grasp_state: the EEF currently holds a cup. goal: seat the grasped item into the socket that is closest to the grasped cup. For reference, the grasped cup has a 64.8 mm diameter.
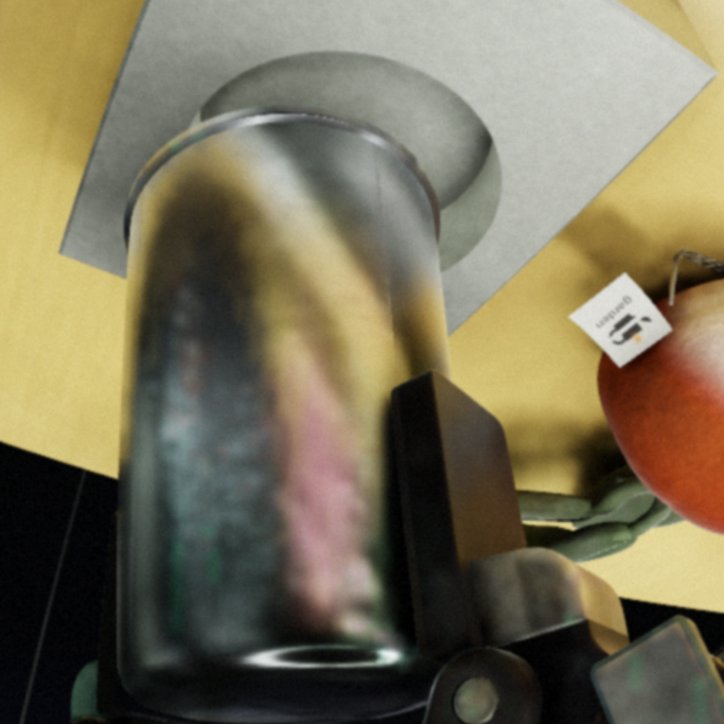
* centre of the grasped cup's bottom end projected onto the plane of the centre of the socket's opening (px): [290, 188]
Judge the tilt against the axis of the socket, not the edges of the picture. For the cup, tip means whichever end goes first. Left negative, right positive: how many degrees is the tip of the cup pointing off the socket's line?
-8.1°
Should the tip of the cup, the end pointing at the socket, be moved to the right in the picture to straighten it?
Yes
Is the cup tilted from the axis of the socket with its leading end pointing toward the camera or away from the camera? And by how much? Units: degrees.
away, 1.7 deg
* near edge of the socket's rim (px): [362, 53]
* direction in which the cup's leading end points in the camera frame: [-0.03, -0.76, 0.65]
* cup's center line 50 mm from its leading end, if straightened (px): [245, 451]
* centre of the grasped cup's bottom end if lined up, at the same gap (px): [334, 237]
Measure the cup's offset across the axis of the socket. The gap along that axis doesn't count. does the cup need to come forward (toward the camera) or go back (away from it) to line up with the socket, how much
forward, 2 mm
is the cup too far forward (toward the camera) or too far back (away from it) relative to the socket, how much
too far back, 2 mm
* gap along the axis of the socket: 15 mm
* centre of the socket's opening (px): [339, 189]
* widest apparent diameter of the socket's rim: 322 px
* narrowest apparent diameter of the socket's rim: 241 px
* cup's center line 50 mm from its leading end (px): [288, 450]
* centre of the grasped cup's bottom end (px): [282, 235]
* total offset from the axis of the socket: 11 mm
